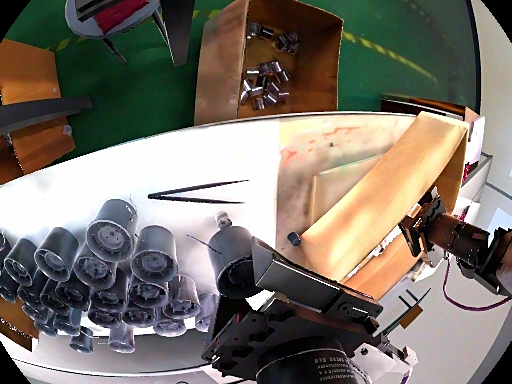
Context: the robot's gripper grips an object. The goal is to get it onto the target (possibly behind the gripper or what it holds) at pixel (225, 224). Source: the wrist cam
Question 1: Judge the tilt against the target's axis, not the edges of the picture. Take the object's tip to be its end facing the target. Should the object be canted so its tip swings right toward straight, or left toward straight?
Right
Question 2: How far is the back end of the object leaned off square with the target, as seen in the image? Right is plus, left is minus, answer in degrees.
3°
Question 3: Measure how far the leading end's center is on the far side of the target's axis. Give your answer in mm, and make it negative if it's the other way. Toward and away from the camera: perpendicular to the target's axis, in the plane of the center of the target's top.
+0.3
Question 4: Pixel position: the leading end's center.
(231, 246)
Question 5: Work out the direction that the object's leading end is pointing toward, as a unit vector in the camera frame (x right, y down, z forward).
[-0.38, -0.36, 0.85]
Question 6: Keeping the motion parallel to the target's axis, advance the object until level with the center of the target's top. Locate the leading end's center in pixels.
(223, 225)
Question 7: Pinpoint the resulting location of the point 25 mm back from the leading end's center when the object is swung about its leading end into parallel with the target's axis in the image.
(237, 262)
